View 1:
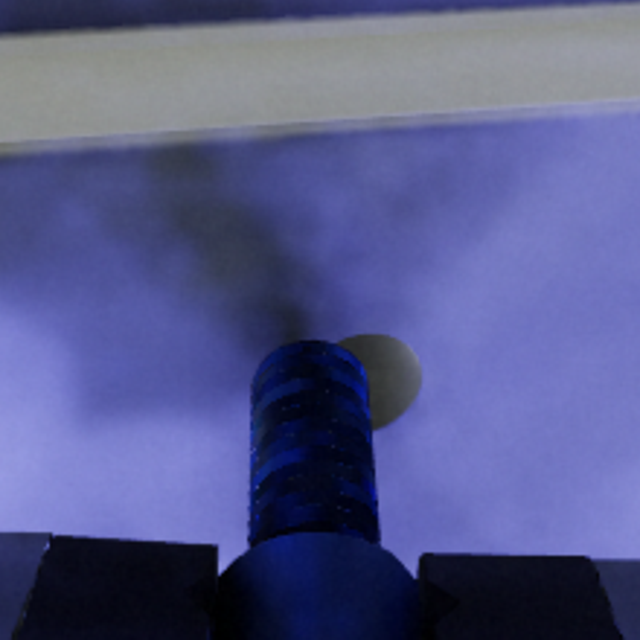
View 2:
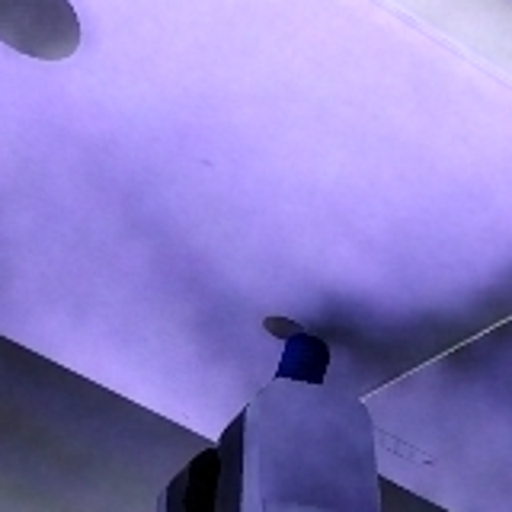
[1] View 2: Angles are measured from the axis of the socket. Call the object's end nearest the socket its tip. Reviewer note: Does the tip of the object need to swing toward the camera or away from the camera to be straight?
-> The tip needs to swing 11° toward the camera.

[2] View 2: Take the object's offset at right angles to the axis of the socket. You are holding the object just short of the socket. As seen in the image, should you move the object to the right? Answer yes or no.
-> No

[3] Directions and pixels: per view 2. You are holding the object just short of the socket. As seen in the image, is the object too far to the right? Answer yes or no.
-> Yes

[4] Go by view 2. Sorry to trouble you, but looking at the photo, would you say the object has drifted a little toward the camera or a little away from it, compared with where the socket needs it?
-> toward

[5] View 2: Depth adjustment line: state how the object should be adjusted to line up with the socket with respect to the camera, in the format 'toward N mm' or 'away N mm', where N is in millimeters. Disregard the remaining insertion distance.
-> away 3.7 mm

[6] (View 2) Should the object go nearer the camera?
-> No
